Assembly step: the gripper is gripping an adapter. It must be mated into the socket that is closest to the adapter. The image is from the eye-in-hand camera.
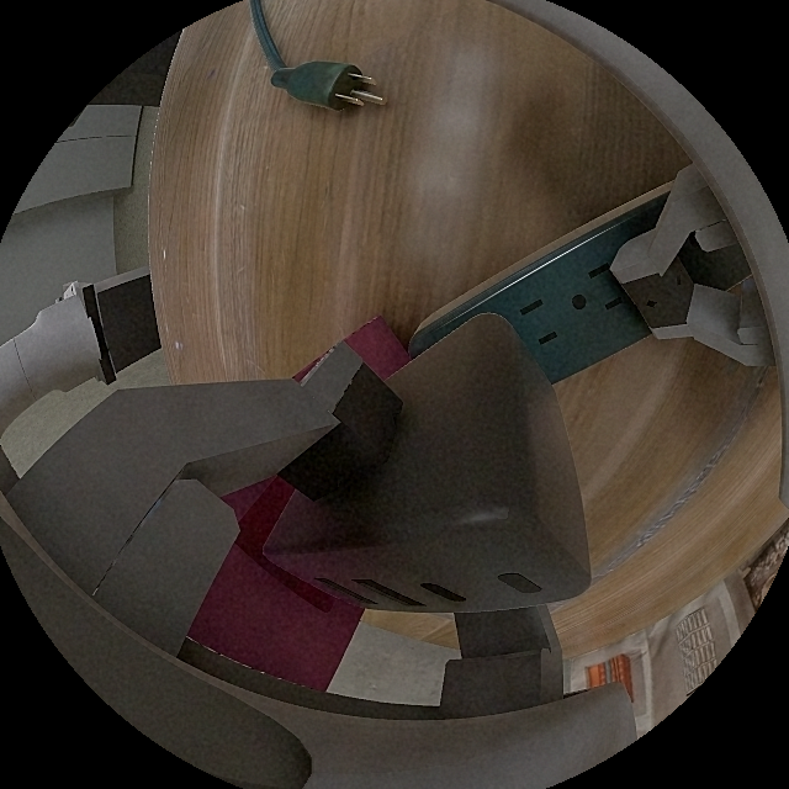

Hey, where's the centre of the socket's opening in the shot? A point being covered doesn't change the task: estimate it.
(324,512)

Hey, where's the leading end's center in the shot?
(343,509)

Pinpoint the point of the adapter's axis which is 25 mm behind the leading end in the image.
(416,485)

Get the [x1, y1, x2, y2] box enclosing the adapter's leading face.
[260, 421, 399, 607]

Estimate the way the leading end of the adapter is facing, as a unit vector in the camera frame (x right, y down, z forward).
[-0.68, 0.46, 0.57]

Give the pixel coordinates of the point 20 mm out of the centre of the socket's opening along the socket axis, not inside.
(377,502)

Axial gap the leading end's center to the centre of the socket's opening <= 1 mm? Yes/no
No

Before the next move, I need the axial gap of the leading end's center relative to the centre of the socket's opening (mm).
8

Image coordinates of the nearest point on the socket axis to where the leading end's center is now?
(343,509)

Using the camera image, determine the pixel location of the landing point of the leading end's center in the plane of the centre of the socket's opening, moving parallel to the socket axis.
(323,513)

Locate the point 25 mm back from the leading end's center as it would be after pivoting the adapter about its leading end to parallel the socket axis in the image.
(426,491)

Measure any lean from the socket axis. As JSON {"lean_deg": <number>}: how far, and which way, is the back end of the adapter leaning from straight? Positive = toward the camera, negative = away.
{"lean_deg": 5.4}

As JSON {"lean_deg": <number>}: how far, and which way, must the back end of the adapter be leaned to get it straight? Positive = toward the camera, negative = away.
{"lean_deg": -5.4}

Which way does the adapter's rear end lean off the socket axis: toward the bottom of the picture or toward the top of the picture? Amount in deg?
3.7° up

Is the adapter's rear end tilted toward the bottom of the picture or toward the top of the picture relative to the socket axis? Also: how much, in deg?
3.7° up

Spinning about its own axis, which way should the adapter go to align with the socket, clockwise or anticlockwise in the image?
It should go clockwise.

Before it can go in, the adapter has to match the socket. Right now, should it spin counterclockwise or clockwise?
clockwise

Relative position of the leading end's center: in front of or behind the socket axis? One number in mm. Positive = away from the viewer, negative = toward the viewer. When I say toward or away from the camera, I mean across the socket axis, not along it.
0
